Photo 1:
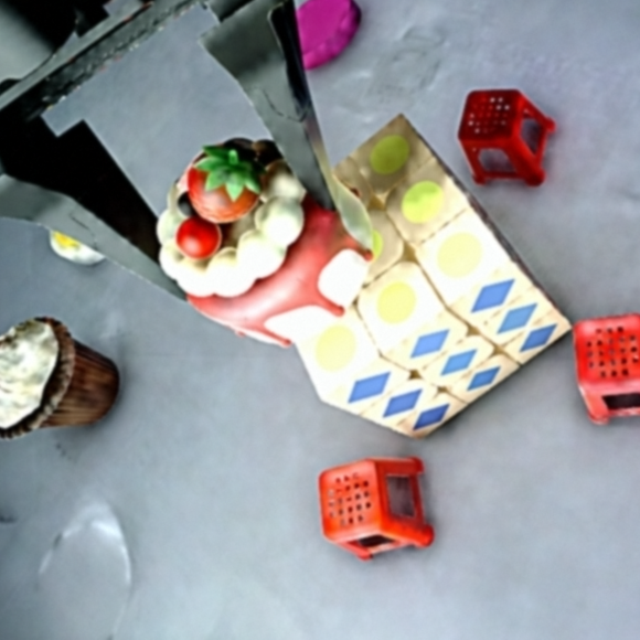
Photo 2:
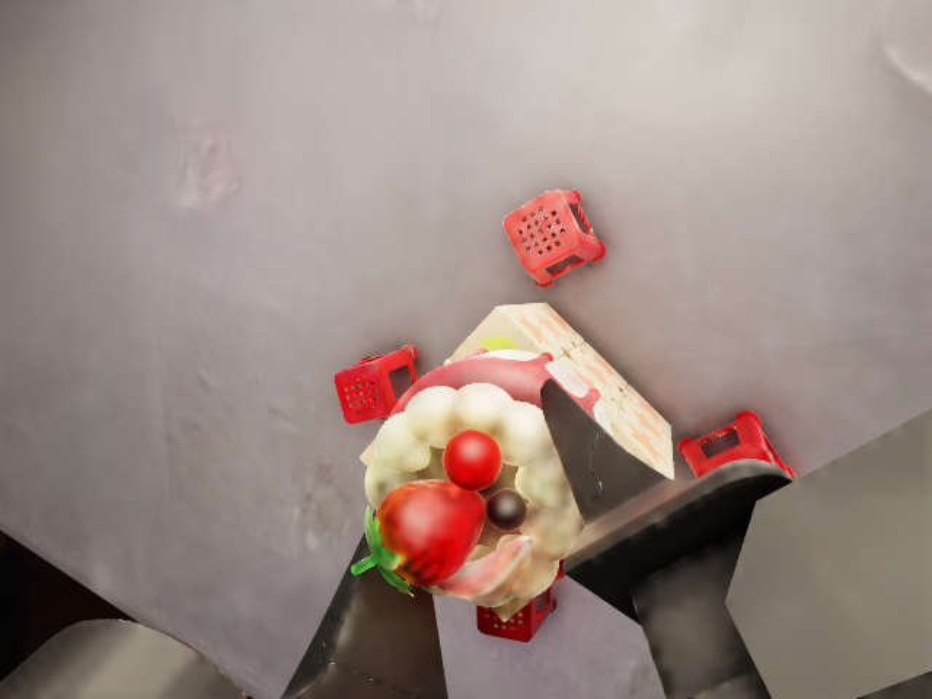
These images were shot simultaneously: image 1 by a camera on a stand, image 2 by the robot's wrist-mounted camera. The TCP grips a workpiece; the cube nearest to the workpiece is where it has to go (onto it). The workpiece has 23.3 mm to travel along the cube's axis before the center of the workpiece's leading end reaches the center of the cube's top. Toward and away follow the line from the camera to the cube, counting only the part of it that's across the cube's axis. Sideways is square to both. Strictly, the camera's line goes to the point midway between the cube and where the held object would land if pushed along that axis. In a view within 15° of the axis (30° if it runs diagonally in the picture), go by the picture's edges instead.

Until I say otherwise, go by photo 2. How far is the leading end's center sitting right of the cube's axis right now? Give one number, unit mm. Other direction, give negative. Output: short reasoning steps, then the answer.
Leading end at [515, 452], cube at [499, 469]
Gap along the axis ≈ 23.3 mm
Pushed straight on, it lands at [532, 434]
Its miss has a component of 32.9 px right
Scale that way ≈ 2.61 px/mm
Offset = 32.9 / 2.61 = 12.6 mm
Answer: 12.6
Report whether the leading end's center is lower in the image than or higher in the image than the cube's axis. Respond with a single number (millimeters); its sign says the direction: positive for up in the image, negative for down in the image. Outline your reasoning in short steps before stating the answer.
Leading end at [515, 452], cube at [499, 469]
Gap along the axis ≈ 23.3 mm
Pushed straight on, it lands at [532, 434]
Its miss has a component of 38.2 px up in the image
Scale that way ≈ 2.61 px/mm
Offset = 38.2 / 2.61 = 14.6 mm
Answer: 14.6
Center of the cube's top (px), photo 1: [364, 246]
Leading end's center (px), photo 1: [296, 256]
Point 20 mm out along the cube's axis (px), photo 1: [339, 227]
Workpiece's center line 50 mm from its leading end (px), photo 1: [212, 201]
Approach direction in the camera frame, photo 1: [0.44, 0.40, 0.81]
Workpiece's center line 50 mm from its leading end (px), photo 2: [462, 510]
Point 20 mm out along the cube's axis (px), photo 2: [482, 487]
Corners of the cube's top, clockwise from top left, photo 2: [496, 303], [677, 485], [502, 625], [356, 456]
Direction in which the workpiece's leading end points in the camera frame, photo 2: [0.34, -0.10, 0.93]
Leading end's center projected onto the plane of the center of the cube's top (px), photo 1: [327, 277]
